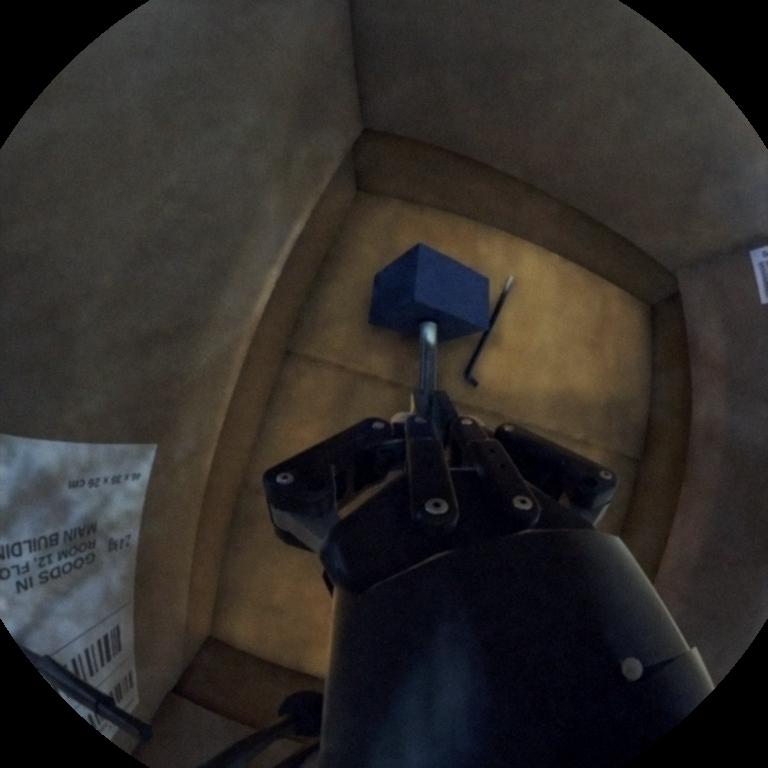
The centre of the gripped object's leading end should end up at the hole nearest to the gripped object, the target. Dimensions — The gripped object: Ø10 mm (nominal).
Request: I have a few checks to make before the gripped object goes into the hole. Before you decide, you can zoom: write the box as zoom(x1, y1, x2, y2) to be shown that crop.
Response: zoom(360, 290, 460, 390)
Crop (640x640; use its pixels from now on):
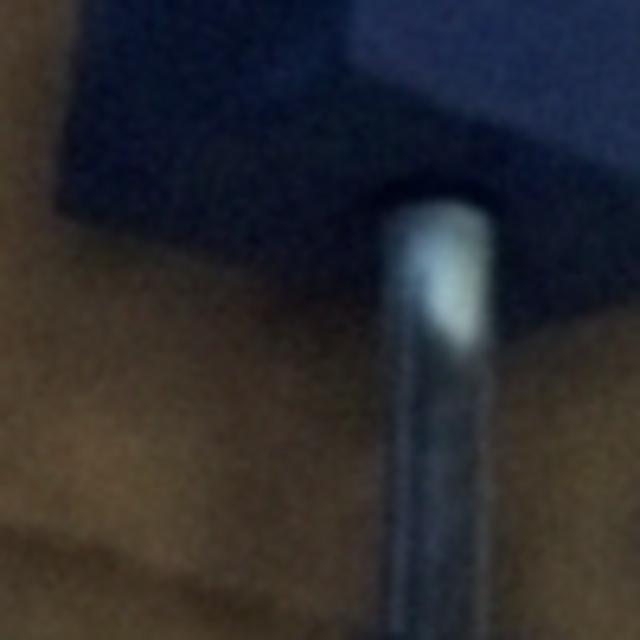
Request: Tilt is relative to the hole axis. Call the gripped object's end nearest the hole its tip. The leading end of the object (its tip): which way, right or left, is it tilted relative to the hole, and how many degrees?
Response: Left, 4°
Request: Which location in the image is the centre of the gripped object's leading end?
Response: x=438, y=219
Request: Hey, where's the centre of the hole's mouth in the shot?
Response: x=440, y=203
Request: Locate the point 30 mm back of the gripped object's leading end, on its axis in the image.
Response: x=432, y=526
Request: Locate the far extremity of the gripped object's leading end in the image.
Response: x=437, y=237
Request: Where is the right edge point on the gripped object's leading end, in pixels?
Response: x=490, y=221
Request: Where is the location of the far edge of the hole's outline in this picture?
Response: x=438, y=228
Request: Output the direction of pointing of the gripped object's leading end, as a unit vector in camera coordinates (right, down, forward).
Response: [0.05, -0.99, 0.16]
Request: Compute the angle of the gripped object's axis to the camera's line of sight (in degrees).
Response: 70°
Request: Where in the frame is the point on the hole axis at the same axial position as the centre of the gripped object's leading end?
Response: x=440, y=213
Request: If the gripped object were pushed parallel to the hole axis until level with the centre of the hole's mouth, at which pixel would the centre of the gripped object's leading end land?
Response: x=439, y=209
